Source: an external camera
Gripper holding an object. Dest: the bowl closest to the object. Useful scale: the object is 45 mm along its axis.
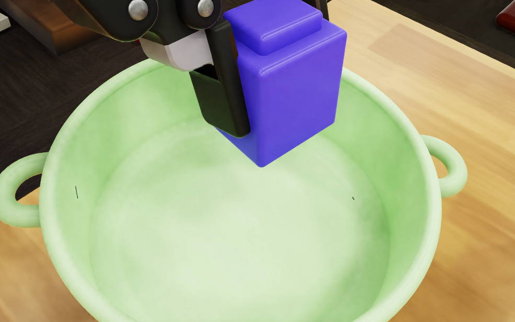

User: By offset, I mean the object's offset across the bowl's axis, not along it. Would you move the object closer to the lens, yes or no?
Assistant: No
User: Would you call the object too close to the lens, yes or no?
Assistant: Yes
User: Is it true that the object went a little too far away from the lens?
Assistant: No
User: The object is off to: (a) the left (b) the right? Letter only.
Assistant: b
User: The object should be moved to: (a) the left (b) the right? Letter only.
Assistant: a
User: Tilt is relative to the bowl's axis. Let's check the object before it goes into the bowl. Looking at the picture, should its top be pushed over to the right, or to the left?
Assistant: Right
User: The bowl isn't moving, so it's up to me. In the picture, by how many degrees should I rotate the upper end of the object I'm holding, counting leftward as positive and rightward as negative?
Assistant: -4°
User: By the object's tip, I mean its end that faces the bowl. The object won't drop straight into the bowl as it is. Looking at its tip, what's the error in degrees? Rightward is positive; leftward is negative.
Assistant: +4°
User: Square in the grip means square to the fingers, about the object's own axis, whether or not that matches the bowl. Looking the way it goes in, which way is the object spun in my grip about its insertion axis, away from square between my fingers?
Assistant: Clockwise
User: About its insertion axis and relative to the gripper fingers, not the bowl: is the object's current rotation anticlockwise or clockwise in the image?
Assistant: clockwise
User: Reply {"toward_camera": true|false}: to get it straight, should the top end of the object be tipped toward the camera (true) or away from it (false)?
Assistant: {"toward_camera": true}
